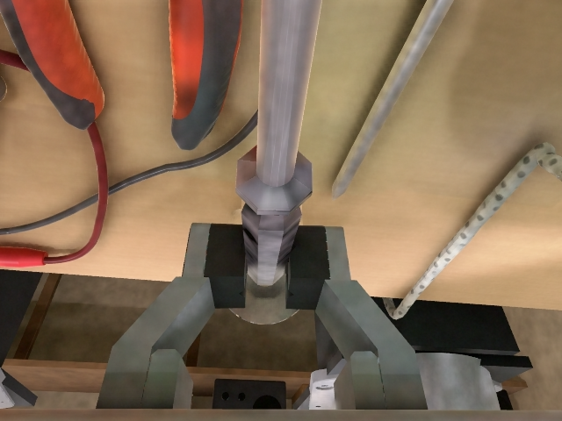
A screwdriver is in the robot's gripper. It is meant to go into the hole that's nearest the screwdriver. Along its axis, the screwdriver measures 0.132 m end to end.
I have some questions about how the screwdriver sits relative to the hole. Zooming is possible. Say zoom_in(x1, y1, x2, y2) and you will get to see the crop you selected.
zoom_in(240, 210, 340, 310)
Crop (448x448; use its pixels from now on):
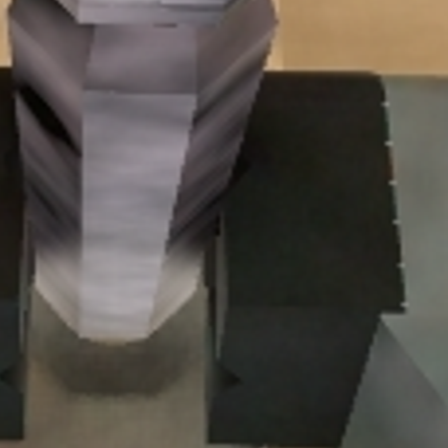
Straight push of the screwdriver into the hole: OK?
No. Swing the screwdriver's rear end 6° toward the bottom of the picture, pivoting on its leading end. Then guide it straight in.
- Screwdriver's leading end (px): [114, 279]
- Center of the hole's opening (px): [114, 288]
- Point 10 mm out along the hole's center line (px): [115, 275]
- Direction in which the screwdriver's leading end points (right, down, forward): [-0.06, 0.36, 0.93]
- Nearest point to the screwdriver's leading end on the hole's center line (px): [114, 284]
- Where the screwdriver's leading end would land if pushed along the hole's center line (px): [113, 283]
